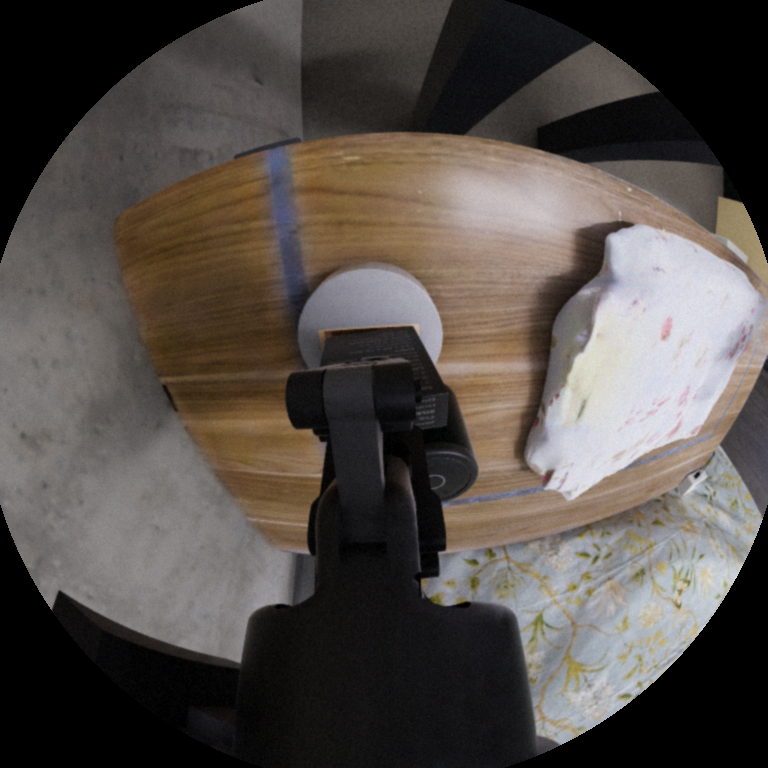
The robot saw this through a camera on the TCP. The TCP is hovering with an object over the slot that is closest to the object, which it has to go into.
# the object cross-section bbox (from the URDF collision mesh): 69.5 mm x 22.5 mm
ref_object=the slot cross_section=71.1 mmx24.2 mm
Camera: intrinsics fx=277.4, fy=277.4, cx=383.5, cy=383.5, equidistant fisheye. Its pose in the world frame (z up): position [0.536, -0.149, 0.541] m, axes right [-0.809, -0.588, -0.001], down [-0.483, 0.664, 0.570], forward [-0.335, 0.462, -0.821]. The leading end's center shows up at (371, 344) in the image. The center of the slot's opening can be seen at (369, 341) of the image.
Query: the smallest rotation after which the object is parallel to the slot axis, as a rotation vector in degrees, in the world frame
[-5, 3, 0]
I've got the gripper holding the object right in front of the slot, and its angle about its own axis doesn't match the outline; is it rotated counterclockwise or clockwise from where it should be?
It's rotated 1.7° counterclockwise from where it should be.
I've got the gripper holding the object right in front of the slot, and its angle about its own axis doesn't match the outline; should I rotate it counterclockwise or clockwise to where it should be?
Rotate it 1.7° clockwise.
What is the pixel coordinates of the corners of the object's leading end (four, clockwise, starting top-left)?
(325, 337), (413, 326), (415, 351), (330, 362)
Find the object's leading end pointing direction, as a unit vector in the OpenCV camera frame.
[-0.10, -0.54, 0.84]
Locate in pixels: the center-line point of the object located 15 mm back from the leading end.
(372, 352)
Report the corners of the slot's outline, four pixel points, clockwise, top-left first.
(324, 331), (413, 325), (413, 352), (328, 357)
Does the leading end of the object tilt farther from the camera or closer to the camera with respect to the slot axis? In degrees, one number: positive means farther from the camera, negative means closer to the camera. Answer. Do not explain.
2.9
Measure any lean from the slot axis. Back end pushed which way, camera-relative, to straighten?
Away from the camera.
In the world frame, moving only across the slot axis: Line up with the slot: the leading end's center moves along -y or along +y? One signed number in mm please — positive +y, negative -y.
1.1
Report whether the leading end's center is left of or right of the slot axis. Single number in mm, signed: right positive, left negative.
1.7
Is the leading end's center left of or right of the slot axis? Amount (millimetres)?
Right, 1.7 mm
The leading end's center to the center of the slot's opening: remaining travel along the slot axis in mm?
5.2 mm
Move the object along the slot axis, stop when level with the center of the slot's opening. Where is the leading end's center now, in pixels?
(371, 341)
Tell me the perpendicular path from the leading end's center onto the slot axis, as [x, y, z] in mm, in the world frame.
[1.3, 1.1, 0.0]
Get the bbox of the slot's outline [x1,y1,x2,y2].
[324, 325, 413, 357]
